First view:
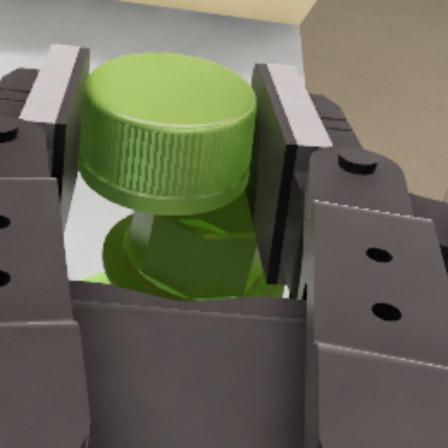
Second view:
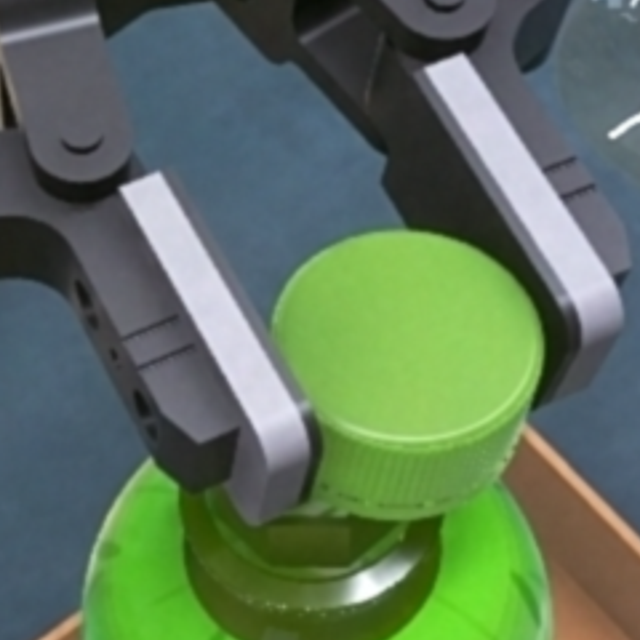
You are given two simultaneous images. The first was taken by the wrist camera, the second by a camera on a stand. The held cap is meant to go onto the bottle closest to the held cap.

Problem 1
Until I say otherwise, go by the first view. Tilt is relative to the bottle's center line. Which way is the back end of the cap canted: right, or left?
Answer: It's canted left.
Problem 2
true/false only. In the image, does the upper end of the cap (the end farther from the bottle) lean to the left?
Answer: true
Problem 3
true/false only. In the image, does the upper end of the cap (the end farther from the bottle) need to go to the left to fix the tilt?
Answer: false
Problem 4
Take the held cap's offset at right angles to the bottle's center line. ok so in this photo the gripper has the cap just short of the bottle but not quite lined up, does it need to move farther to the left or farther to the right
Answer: farther to the right
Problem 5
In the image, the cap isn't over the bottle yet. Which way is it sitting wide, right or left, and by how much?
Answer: Left, 9 mm
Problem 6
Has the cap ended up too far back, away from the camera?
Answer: Yes
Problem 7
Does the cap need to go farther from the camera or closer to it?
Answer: Closer to the camera, by 1 mm.
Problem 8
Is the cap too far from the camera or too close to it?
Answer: Too far from the camera, by 1 mm.
